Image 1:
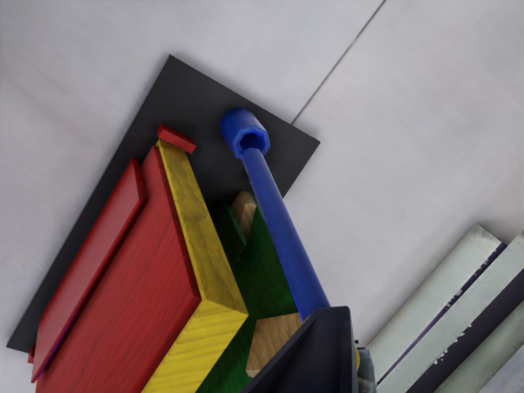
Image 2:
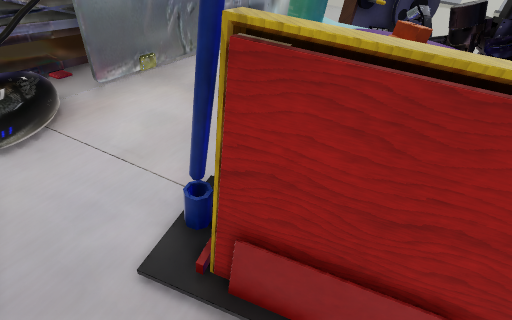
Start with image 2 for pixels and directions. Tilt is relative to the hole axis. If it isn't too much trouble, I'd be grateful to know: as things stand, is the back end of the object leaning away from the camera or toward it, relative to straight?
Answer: Toward

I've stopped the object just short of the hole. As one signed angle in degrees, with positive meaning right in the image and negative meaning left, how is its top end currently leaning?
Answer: 4°

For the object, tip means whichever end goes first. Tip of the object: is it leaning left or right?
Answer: Left.

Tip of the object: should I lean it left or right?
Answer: Right.

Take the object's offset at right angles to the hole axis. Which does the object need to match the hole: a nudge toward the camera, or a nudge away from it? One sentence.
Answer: It needs a nudge away from the camera.
